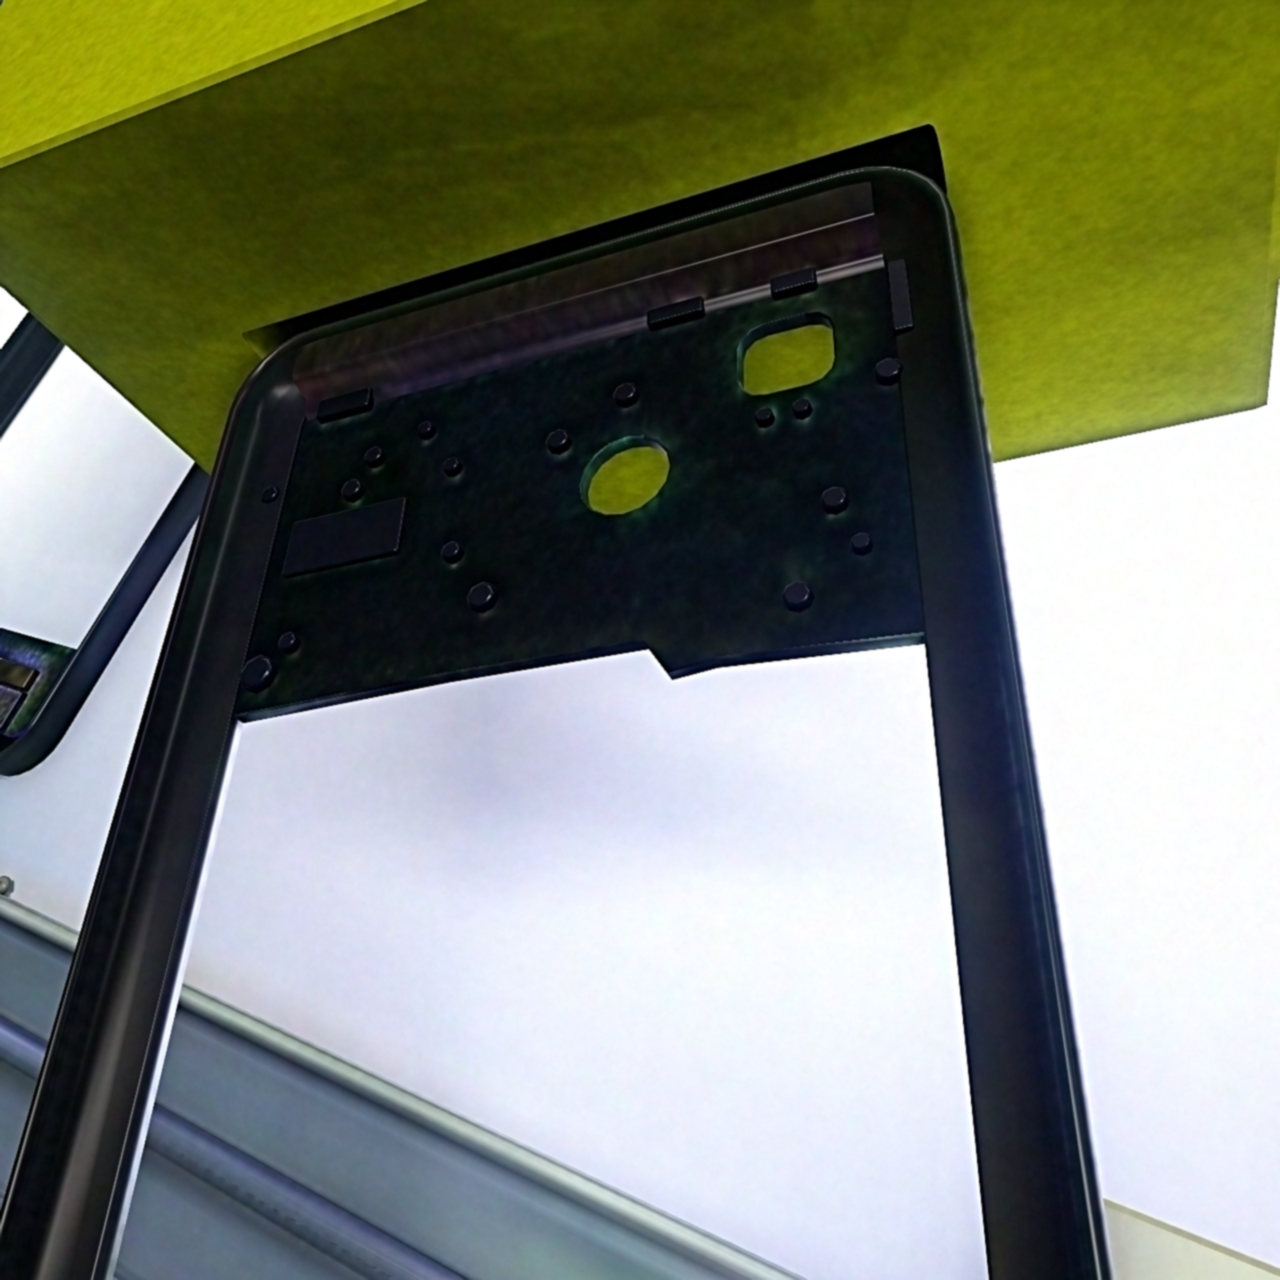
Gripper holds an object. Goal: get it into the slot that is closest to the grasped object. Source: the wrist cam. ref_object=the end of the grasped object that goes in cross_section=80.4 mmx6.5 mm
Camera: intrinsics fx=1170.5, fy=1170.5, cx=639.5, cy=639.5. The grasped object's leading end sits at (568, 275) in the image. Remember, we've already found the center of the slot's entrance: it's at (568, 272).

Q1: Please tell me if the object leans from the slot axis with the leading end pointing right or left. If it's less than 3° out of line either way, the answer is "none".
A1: none
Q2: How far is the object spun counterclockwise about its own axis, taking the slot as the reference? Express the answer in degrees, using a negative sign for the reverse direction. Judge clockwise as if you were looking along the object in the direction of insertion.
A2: 0
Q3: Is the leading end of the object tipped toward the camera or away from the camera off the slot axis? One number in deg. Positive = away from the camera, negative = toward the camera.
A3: 0
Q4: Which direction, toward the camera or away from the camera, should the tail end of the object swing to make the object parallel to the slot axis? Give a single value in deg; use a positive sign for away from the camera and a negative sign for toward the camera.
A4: 0
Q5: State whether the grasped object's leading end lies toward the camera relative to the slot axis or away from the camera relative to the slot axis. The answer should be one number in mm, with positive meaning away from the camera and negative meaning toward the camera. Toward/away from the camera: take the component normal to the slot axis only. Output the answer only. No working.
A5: -5.0
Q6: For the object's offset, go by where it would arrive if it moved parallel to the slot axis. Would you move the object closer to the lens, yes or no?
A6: No
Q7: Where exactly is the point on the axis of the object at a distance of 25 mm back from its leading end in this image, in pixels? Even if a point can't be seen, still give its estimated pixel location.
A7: (551, 456)
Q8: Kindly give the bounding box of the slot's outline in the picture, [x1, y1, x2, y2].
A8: [238, 121, 950, 387]
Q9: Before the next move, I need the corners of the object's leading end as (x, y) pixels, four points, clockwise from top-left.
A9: (278, 335), (890, 152), (903, 206), (312, 373)
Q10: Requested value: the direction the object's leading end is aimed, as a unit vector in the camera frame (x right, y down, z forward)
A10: [0.04, -0.86, 0.51]
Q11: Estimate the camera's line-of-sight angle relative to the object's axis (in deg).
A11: 42°
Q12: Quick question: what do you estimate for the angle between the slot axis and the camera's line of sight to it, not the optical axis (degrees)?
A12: 42°
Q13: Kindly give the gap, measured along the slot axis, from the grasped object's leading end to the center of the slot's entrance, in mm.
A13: 5.9 mm
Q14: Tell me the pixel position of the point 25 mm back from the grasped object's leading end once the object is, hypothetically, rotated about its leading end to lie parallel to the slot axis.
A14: (553, 457)
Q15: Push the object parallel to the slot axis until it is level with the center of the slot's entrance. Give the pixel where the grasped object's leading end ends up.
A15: (571, 237)
